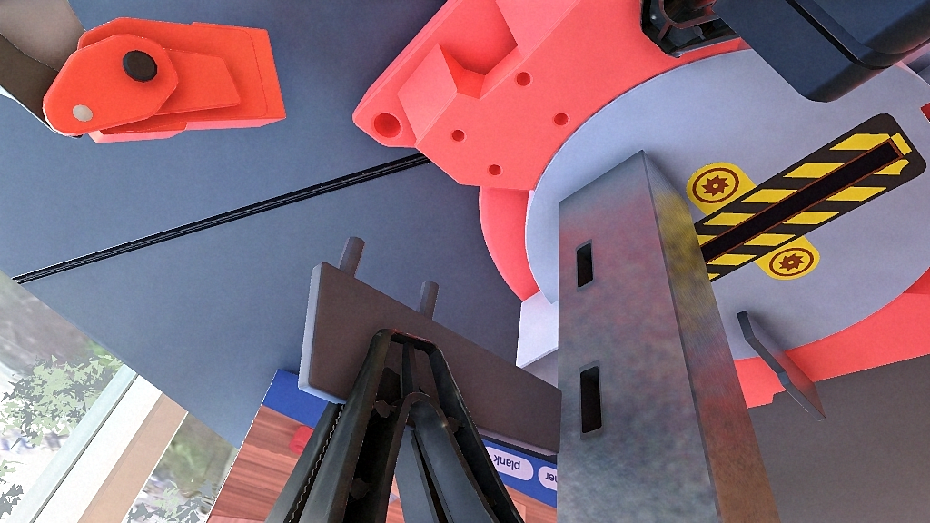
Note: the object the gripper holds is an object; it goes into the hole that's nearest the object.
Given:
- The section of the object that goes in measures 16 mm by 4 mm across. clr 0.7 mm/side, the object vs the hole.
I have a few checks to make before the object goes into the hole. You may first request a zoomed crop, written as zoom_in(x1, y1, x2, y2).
zoom_in(360, 203, 680, 523)
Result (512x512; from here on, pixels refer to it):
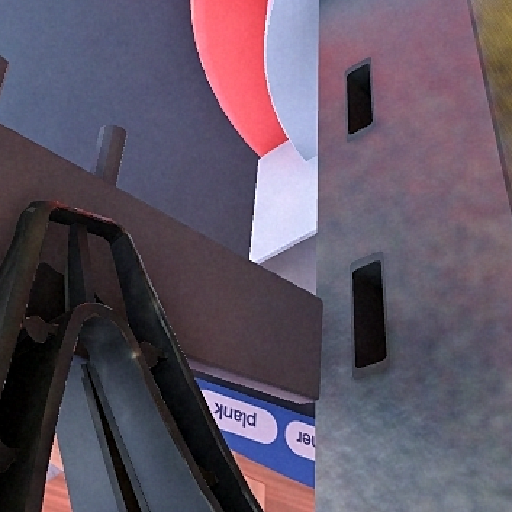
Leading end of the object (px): (313, 351)
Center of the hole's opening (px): (368, 312)
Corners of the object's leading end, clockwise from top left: (305, 303), (325, 299), (322, 403), (300, 406)
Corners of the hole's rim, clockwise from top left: (352, 270), (380, 259), (386, 359), (355, 369)
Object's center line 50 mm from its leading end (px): (34, 218)
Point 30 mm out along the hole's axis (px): (238, 208)
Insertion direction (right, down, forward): [0.70, 0.59, 0.41]
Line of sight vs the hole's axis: 46°
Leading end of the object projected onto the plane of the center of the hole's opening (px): (338, 370)
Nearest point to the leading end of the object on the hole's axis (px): (344, 292)

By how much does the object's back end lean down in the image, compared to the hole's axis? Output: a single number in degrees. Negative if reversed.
+7

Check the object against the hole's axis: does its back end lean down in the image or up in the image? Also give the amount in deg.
Down, 7°

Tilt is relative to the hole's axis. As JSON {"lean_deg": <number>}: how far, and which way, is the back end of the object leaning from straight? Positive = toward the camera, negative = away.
{"lean_deg": 4}

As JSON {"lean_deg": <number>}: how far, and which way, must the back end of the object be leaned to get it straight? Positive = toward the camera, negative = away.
{"lean_deg": -4}

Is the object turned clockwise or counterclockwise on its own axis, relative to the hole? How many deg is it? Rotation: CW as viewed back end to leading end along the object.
Clockwise, 9°

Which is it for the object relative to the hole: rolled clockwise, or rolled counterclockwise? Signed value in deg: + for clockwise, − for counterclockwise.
+9

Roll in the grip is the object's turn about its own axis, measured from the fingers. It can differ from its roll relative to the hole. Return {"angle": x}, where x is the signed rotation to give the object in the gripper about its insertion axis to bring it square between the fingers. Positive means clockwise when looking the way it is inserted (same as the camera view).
{"angle": -10}

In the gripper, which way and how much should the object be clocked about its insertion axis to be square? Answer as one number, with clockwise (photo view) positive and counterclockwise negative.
-10°
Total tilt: 9°
